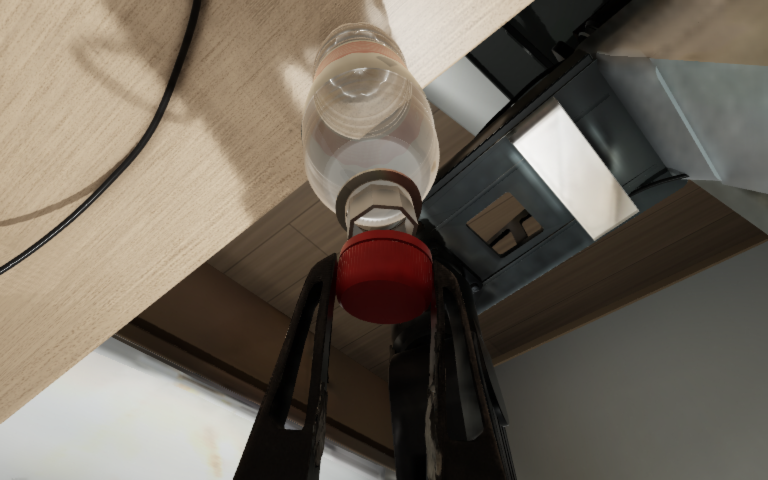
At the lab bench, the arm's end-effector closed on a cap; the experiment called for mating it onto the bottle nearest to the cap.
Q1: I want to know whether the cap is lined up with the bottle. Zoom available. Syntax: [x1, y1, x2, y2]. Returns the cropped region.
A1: [260, 160, 430, 330]
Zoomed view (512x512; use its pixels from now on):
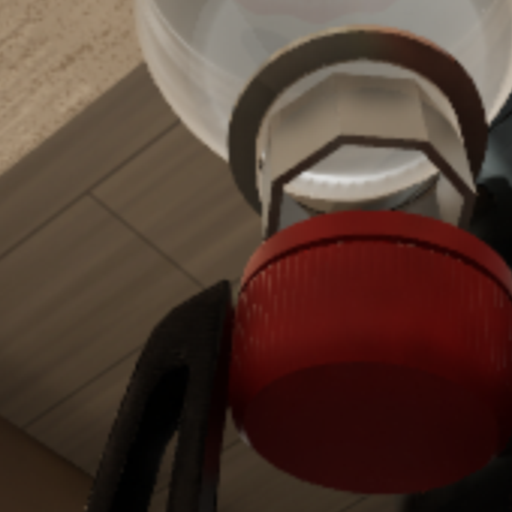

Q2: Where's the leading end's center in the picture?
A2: (379, 300)

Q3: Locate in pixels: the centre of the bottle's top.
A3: (369, 221)

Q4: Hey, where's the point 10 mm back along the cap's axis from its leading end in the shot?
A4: (374, 375)

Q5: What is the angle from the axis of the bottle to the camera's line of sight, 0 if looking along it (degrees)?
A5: 38

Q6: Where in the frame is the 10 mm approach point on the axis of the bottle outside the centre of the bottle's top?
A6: (376, 276)

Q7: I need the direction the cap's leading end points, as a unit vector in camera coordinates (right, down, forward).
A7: [0.06, -0.77, 0.63]

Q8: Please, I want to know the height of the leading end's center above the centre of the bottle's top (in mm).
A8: 11.8

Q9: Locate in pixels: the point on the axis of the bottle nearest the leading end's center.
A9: (378, 286)

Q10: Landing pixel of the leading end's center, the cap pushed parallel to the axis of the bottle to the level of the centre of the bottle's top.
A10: (370, 234)

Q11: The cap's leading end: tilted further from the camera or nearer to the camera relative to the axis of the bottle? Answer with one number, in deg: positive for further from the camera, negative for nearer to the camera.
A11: -12

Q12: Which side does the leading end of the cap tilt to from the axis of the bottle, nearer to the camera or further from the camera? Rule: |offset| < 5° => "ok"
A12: Nearer

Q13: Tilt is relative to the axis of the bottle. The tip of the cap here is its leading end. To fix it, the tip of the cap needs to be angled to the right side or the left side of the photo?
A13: It needs to be angled to the left side.

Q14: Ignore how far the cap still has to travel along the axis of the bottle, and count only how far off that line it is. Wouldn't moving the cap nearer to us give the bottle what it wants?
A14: Yes
